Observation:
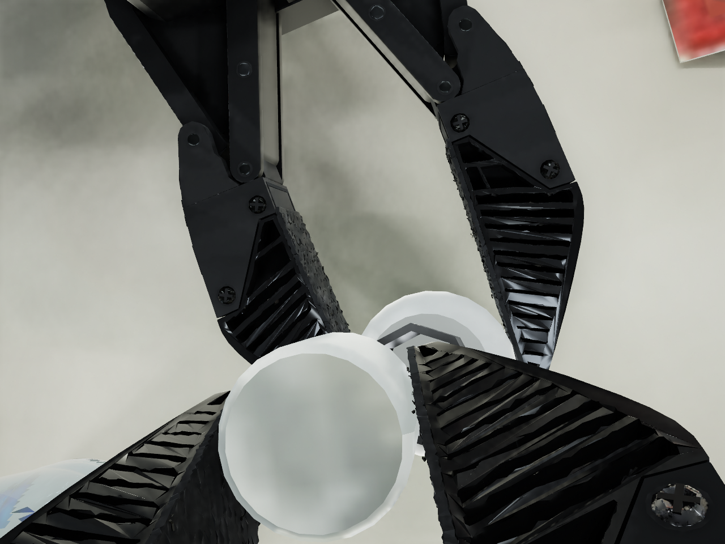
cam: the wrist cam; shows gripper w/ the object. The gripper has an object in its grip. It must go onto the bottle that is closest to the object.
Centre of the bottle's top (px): (415, 383)
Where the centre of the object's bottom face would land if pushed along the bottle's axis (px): (351, 406)
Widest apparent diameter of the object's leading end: 161 px
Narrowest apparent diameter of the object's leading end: 155 px
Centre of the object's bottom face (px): (341, 411)

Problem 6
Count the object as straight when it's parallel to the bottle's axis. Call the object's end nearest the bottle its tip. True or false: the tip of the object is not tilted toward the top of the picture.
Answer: False
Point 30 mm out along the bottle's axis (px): (393, 395)

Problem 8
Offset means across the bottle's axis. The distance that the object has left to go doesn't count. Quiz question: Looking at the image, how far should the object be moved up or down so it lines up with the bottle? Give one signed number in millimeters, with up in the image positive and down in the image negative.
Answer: +4 mm

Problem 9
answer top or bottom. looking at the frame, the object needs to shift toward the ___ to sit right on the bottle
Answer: top

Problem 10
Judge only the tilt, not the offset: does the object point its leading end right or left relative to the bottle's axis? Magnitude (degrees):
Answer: Left, 3°

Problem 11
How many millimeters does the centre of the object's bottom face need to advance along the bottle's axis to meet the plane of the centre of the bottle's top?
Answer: Can't tell exactly when looking along the axis: about 5 to 19 mm. A look from the side would settle it.
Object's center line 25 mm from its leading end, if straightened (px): (303, 429)
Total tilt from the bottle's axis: 5°
